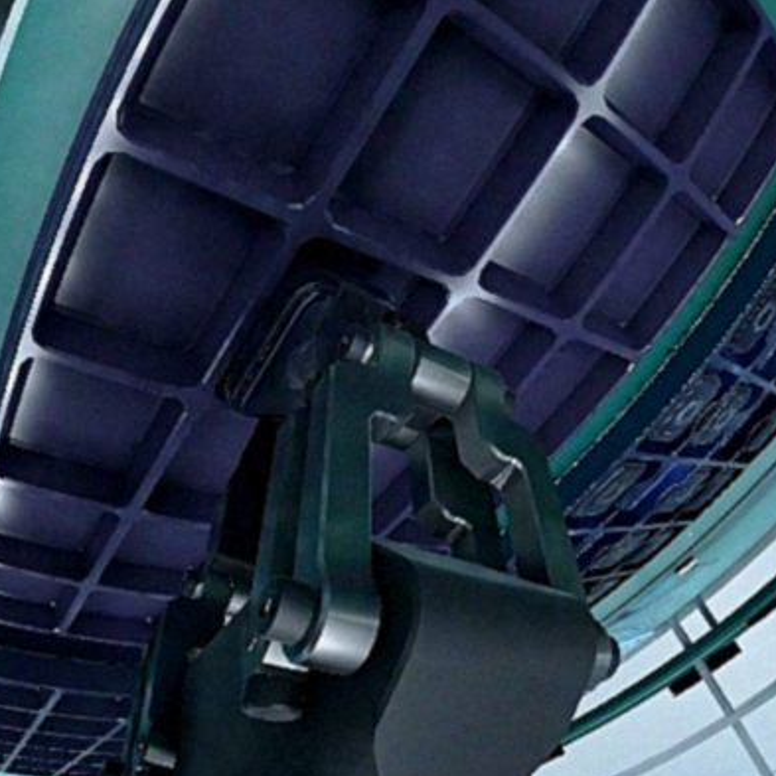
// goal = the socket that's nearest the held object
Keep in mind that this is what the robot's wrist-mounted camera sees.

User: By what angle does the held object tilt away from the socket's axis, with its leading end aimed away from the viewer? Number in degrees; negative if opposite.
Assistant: -3
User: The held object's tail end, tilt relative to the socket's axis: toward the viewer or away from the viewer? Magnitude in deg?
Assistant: Away, 3°
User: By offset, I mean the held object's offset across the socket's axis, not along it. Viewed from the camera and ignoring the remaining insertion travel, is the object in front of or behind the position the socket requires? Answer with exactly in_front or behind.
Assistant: in_front
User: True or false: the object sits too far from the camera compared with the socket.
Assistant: False
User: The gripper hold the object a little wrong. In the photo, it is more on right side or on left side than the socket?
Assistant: Left side
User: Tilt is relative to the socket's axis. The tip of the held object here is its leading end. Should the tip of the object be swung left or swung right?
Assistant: It should be swung right.
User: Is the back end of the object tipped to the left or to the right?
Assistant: right
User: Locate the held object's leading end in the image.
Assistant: [307, 344]
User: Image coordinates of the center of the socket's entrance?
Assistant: [332, 346]
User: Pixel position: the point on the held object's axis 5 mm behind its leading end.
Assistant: [313, 355]
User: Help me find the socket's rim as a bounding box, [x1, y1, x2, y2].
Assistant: [207, 230, 457, 430]
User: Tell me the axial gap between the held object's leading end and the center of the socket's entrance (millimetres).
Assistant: 7 mm
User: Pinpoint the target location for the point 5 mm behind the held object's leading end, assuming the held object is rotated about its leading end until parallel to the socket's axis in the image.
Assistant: [311, 355]
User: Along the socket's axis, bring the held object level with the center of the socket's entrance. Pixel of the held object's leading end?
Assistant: [302, 331]
